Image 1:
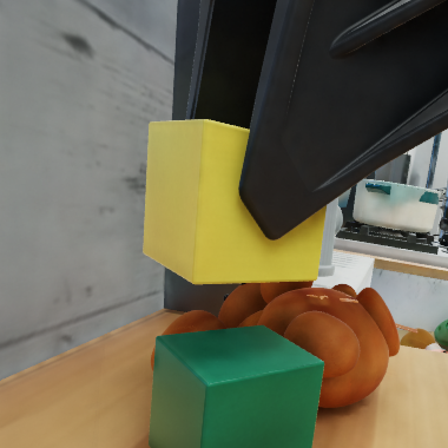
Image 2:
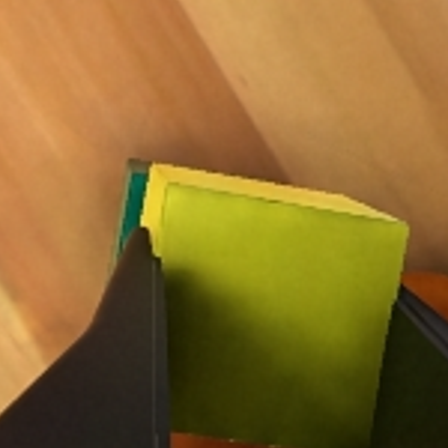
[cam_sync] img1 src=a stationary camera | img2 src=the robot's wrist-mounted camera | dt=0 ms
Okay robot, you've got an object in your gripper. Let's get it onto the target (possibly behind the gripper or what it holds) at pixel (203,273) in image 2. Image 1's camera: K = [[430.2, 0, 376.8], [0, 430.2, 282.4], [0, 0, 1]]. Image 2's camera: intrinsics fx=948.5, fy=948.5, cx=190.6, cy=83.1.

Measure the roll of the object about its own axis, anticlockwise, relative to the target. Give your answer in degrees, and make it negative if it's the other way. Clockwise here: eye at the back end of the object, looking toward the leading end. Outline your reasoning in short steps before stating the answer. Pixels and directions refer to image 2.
Across its leading end, its midline runs from [215, 369] to [249, 178]
Matched to the target, that would run from [216, 370] to [248, 178]
So it's rolled about 1° clockwise
Answer: -1
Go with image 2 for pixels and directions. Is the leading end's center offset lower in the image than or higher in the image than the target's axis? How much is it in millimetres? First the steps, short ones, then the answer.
Leading end at [232, 274], target at [203, 273]
Gap along the axis ≈ 19.6 mm
Pushed straight on, it lands at [216, 249]
Its miss has a component of 23.0 px toward the top of the picture
Scale that way ≈ 5.99 px/mm
Offset = 23.0 / 5.99 = 3.8 mm
Answer: Higher, 3.8 mm
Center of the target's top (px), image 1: [241, 348]
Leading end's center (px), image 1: [230, 267]
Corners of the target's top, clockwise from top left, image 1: [154, 334], [263, 323], [326, 361], [207, 384]
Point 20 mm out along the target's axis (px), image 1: [250, 267]
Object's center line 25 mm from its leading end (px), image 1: [239, 155]
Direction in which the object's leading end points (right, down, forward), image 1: [-0.15, 0.97, 0.19]
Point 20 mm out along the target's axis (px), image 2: [218, 301]
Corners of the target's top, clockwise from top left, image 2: [131, 171], [304, 199], [274, 373], [101, 348]
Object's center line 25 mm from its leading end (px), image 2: [263, 315]
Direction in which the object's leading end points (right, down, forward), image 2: [-0.10, 0.00, 0.99]
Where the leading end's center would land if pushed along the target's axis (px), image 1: [221, 348]
